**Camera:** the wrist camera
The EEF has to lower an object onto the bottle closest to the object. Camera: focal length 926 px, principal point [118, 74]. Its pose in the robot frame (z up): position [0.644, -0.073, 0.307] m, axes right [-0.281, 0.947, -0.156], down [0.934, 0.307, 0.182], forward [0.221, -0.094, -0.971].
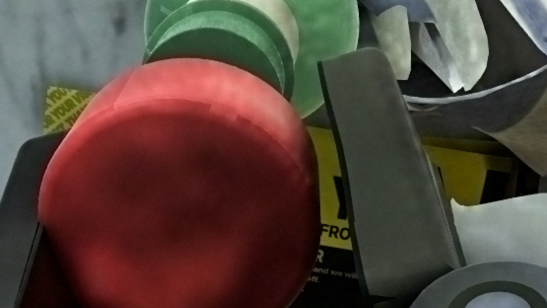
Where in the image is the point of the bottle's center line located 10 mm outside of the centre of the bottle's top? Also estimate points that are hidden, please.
[202, 116]

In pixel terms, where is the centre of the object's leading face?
[190, 175]

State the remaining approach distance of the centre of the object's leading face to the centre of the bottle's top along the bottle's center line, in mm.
Unclear from nearly end-on: roughly 26 to 40 mm. A look from the side would help.

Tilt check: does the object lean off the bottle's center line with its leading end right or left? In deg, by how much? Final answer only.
right, 1.6°

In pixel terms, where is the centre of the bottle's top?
[207, 100]

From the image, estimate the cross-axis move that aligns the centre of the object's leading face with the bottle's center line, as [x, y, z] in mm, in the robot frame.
[-0.1, -0.4, 0.0]

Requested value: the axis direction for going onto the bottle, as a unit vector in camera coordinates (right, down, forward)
[0.16, -0.18, 0.97]

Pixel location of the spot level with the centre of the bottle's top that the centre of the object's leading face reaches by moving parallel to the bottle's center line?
[210, 102]

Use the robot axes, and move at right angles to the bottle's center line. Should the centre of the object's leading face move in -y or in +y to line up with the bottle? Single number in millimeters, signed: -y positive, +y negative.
0.4

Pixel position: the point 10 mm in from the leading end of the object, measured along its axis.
[178, 218]

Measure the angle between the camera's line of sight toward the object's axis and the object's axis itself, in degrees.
24.6°

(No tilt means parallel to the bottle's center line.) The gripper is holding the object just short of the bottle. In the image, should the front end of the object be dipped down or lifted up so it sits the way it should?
down

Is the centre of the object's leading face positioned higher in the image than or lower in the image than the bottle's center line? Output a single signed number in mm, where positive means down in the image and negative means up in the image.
0.2

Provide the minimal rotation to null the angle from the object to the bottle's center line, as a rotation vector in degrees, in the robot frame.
[1, -7, 0]

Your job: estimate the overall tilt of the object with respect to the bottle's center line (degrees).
7.3°
